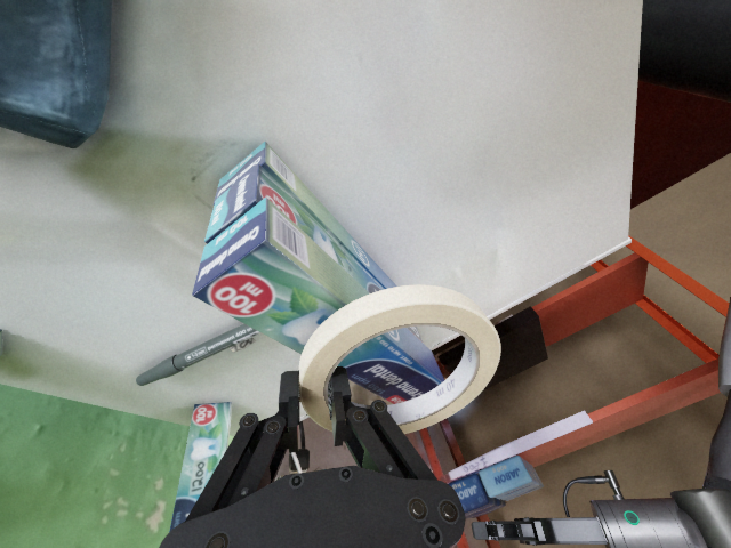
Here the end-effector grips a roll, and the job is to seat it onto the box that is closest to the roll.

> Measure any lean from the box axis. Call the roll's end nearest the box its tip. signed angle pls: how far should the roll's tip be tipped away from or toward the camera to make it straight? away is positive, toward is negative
-8.4°
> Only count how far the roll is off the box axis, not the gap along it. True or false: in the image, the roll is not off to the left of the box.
True
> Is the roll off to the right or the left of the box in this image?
The right
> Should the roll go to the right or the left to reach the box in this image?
The left
